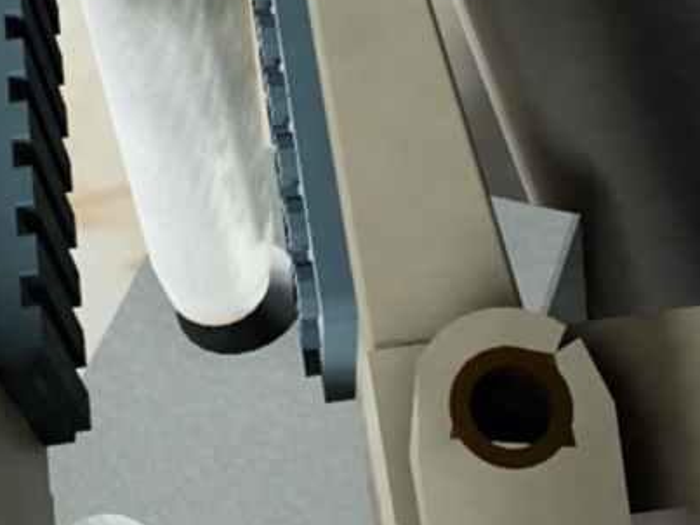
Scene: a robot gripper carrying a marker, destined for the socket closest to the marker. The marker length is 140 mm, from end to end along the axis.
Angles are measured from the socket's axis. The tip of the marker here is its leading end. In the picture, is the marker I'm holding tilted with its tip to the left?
Yes

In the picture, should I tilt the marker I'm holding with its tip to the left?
No

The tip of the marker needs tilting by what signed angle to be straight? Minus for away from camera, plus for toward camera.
+11°

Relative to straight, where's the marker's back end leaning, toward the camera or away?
It's leaning toward the camera.

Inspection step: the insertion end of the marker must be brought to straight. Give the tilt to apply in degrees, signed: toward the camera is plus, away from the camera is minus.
11°

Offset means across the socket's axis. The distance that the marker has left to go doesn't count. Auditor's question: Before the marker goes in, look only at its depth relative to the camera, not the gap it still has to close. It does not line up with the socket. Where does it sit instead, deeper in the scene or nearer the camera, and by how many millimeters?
Nearer the camera, 9.4 mm

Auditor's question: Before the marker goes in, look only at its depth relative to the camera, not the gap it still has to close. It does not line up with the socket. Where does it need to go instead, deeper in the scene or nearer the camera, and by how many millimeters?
Deeper in the scene, 9.4 mm
